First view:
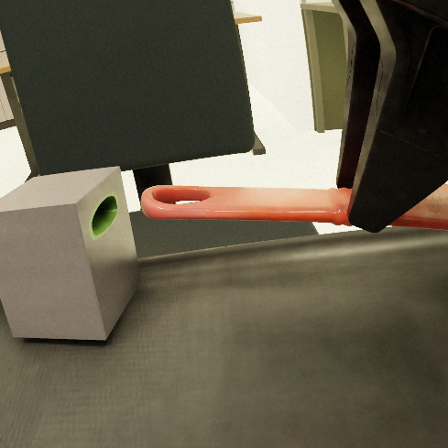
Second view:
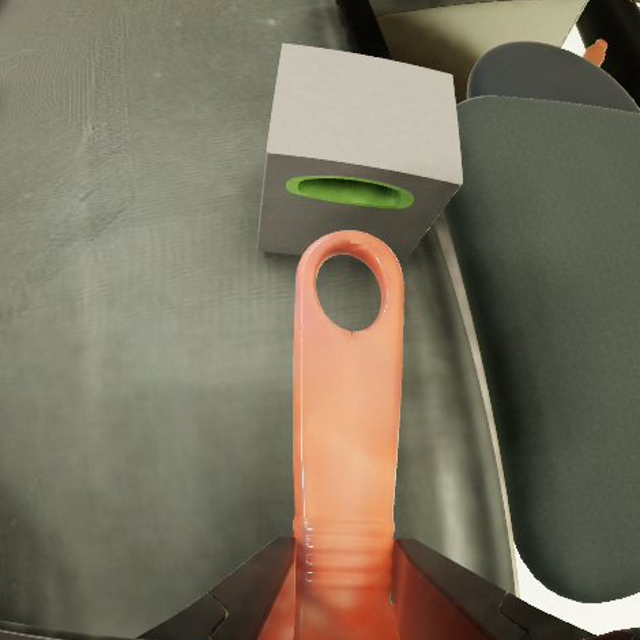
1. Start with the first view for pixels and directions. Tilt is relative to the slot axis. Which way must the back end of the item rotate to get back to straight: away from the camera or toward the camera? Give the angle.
Toward the camera, 5°

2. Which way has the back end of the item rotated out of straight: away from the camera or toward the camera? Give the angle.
Away from the camera, 5°

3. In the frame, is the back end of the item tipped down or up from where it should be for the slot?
down

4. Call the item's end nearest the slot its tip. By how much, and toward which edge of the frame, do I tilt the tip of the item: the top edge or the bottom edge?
3° toward the bottom edge

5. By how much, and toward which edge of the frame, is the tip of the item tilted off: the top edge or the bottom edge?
3° toward the top edge

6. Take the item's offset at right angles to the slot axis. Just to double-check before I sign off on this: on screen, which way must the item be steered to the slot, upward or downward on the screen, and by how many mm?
Downward, 3.5 mm

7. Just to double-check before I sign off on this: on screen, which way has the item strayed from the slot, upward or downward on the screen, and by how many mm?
Upward, 3.5 mm

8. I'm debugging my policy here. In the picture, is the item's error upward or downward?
Upward

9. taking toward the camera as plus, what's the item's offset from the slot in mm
+1.6 mm
